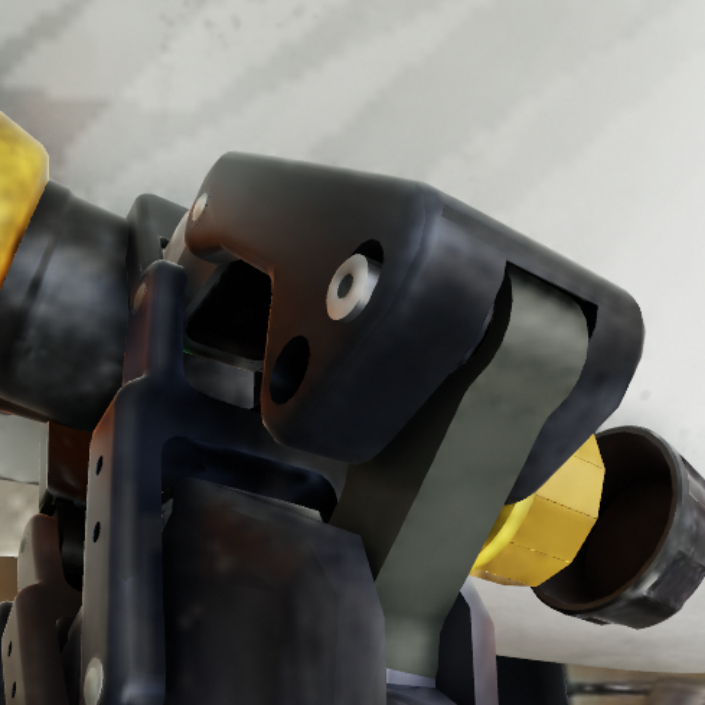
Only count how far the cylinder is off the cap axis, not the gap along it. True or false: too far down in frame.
True

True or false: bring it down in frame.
False

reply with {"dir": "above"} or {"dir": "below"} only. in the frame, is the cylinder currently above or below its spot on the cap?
{"dir": "below"}

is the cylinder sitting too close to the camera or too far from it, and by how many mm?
too far from the camera, 7.6 mm

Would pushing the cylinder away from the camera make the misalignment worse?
Yes

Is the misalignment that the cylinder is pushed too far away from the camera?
Yes

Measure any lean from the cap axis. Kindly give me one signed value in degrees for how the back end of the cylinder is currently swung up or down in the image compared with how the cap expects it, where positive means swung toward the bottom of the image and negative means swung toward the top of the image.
+7.1°
